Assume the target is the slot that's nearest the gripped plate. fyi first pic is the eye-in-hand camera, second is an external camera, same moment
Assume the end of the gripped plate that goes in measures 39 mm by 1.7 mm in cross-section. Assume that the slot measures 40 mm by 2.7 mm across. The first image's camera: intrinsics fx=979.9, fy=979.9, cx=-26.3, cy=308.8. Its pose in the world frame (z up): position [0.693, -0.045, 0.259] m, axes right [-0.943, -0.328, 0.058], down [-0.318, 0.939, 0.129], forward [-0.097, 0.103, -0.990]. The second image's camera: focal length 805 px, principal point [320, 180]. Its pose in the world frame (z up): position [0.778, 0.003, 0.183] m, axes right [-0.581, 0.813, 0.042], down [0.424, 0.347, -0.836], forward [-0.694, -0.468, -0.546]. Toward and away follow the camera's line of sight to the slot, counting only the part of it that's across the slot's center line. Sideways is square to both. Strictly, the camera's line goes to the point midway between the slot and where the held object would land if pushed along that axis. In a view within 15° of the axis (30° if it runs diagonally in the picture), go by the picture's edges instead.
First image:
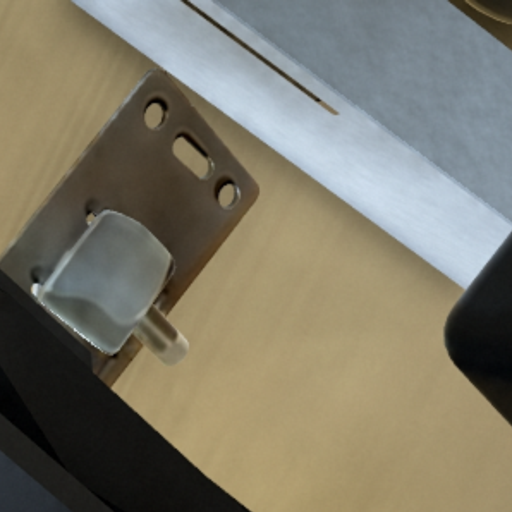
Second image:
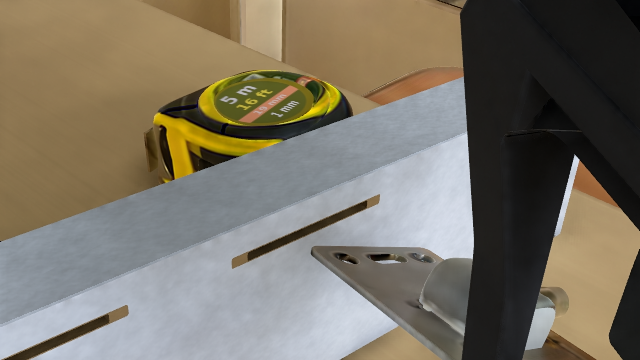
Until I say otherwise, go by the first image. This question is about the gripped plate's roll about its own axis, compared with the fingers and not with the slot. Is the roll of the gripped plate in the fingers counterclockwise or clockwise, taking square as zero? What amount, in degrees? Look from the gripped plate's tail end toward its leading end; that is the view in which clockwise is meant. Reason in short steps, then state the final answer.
Across its leading end, its midline runs from [156, 63] to [262, 185]
Square in the fingers, that would run from [146, 64] to [273, 186]
So it's rolled about 12° clockwise
Answer: clockwise, 12 deg
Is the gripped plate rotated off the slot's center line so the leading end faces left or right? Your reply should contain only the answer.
right
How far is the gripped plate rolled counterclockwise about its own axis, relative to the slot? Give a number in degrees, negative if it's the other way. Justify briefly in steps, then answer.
Across its leading end, its midline runs from [156, 63] to [262, 185]
Matched to the slot, that would run from [141, 66] to [280, 186]
So it's rolled about 21° clockwise
Answer: -21
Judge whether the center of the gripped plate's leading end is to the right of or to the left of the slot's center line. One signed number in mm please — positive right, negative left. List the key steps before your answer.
Leading end at [211, 127], slot at [243, 44]
Gap along the axis ≈ 17.7 mm
Pushed straight in, it lands at [263, 53]
Its miss has a component of 21.5 px right
Scale that way ≈ 4.96 px/mm
Offset = 21.5 / 4.96 = 4.3 mm
Answer: 4.3
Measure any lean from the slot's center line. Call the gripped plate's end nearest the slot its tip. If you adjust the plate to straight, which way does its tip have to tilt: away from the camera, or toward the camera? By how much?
Toward the camera, 7 degrees
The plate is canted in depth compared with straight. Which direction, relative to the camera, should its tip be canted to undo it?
Toward the camera
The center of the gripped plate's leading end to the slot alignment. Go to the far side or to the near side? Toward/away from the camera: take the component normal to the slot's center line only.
far side
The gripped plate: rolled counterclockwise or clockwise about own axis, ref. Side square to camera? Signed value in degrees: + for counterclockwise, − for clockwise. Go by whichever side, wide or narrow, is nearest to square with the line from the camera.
-33
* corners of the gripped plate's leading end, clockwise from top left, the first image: [154, 63], [159, 63], [264, 185], [259, 184]
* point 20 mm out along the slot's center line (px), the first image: [186, 126]
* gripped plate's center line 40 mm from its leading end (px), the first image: [91, 282]
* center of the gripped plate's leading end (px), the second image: [367, 248]
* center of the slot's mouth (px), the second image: [310, 229]
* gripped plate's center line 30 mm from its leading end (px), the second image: [450, 307]
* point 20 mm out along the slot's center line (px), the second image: [361, 268]
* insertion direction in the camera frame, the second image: [-0.63, -0.45, 0.63]
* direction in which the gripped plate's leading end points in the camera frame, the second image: [-0.57, -0.37, 0.73]
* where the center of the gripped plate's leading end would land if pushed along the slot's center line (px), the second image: [322, 214]
